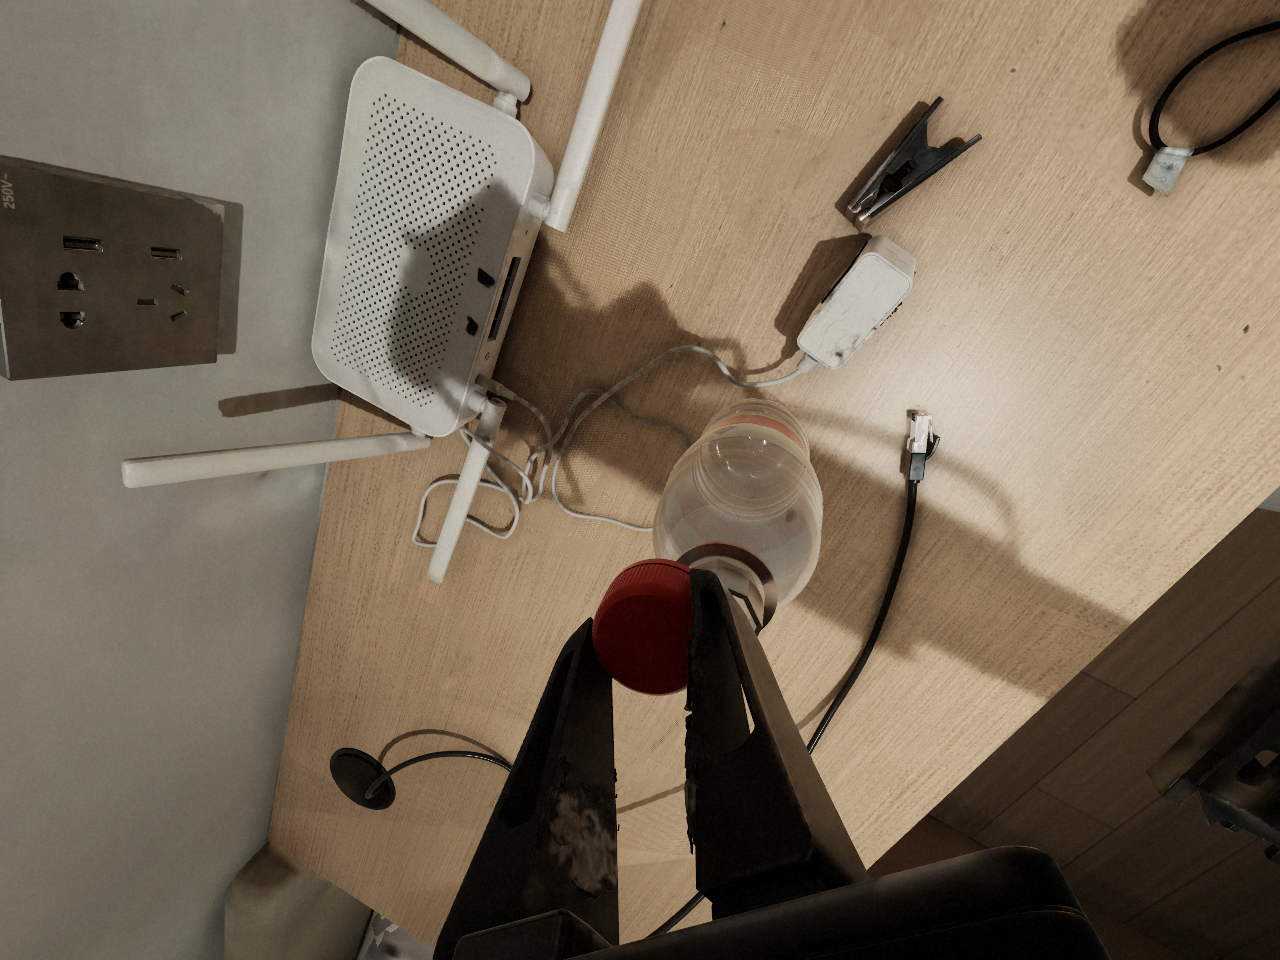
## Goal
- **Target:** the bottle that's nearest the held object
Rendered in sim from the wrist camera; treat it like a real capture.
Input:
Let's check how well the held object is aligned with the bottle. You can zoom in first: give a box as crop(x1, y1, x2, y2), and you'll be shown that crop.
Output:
crop(550, 460, 830, 740)
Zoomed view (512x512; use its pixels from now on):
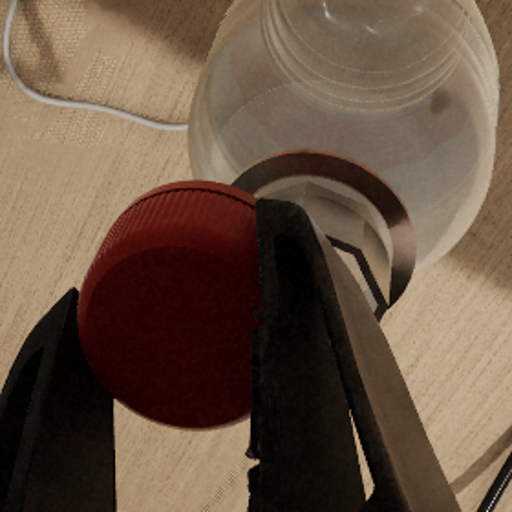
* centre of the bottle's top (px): (299, 298)
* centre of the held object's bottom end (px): (203, 277)
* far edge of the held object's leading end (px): (177, 364)
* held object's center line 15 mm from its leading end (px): (183, 331)
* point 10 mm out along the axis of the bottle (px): (290, 339)
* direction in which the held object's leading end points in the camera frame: [0.21, -0.22, 0.95]
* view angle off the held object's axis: 29°
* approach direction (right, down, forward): [0.27, -0.31, 0.91]
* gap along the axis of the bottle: 4.4 mm
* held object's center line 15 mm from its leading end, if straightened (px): (177, 339)
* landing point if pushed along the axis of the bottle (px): (209, 261)
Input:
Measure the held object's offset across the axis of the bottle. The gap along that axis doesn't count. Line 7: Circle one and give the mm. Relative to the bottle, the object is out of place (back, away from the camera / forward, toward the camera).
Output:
Forward, toward the camera, 0.8 mm
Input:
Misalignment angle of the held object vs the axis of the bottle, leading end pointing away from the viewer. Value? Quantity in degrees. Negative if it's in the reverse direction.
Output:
6
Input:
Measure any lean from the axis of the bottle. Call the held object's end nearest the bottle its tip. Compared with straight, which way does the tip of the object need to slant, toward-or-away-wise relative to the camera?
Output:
Toward the camera
